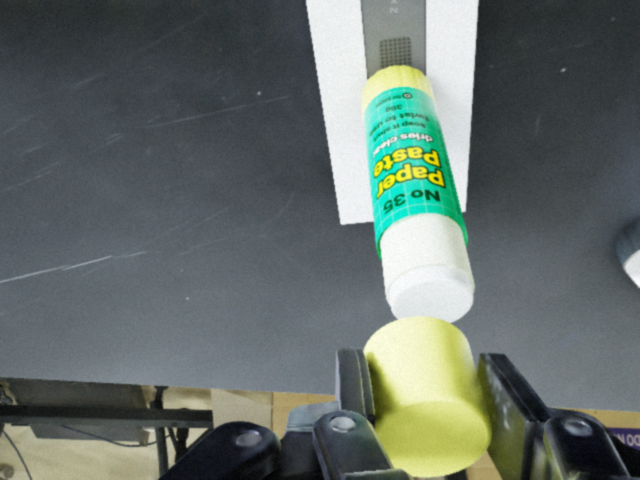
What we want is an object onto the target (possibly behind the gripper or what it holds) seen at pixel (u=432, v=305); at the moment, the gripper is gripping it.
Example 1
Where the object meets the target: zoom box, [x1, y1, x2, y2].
[230, 160, 550, 480]
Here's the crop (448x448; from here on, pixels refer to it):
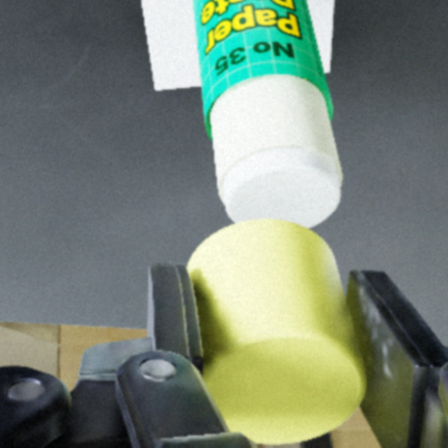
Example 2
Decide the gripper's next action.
Swing the object's back end 14° away from the viewer, pivoting on its leading end. Move the object 6.9 mm to the right. Then guide it straight on.
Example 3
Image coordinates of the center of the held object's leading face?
(260, 276)
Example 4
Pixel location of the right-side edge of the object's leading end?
(335, 265)
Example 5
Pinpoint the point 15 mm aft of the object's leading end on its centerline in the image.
(270, 332)
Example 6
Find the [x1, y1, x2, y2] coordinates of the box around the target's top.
[225, 166, 341, 236]
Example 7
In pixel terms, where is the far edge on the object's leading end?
(269, 327)
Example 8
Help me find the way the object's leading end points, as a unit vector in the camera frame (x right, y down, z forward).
[0.01, -0.54, 0.84]
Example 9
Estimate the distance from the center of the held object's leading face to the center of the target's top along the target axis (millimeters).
17.2
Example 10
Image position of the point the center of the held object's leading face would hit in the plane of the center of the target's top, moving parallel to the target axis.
(250, 207)
